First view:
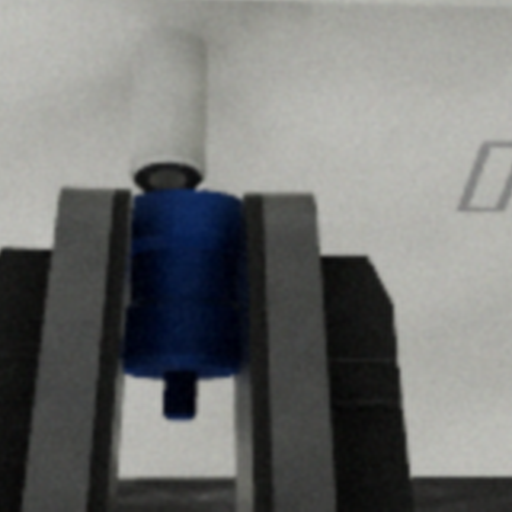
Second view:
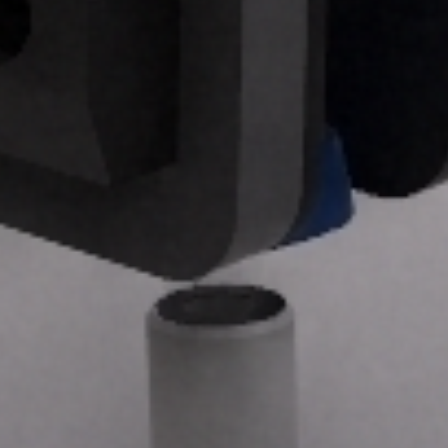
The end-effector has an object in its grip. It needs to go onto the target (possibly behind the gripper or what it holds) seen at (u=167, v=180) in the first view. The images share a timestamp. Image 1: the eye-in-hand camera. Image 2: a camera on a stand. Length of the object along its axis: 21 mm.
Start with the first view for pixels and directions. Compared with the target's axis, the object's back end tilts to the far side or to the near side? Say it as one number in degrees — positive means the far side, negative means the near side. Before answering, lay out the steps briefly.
If it were straight, the object would be seen about 61° from end-on
It's seen about 76° from end-on
Its back end leans 76 - 61 = 15° to the far side, so its leading end points to the near side
Answer: 15
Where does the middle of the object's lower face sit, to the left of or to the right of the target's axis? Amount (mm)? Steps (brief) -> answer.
Leading end at (186, 204), target at (167, 180)
Gap along the axis ≈ 4.6 mm
Pushed straight on, it lands at (187, 164)
Its miss has a component of 19.5 px right
Scale that way ≈ 9.74 px/mm
Offset = 19.5 / 9.74 = 2.0 mm
Answer: Right, 2.0 mm
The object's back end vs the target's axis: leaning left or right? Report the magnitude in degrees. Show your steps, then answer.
Leading end at (186, 204)
20 mm back along its center line: (179, 412)
If it were straight, that would be at (182, 399)
The difference has a component of 1.9 px left
At about 10.79 px/mm, that's 1.9 / 10.79 = 0.2 mm
Its back end leans asin(0.2 / 20) = 1° that way, so its leading end points right
Answer: Left, 1°
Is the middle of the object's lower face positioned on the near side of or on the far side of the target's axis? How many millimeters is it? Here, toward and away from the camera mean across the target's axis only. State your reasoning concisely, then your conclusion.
The first view: leading end at (186, 204), target at (167, 180)
The second view: leading end at (242, 241), target at (220, 304)
Let g be the gap along the axis, d the offset away from the first view's camera, and s the offset to the right in the first view
s ≈ 2.0 mm
In the first view it looks 2.4 mm out along the axis: 0.87 g + 0.49 d = 2.4
In the second view it looks 1.3 mm across the axis (right is positive): -0.76 d - 0.64 s = 1.3
Solving: g = 4.7 mm, d = -3.4 mm
Answer: Near side, 3.4 mm
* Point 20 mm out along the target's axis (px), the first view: (161, 365)
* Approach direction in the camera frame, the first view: [-0.04, -0.78, 0.63]
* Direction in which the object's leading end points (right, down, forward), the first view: [-0.01, -0.91, 0.42]
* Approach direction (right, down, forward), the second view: [0.03, 0.97, 0.24]
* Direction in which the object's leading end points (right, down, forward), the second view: [0.22, 0.97, 0.07]
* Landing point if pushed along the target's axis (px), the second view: (244, 325)
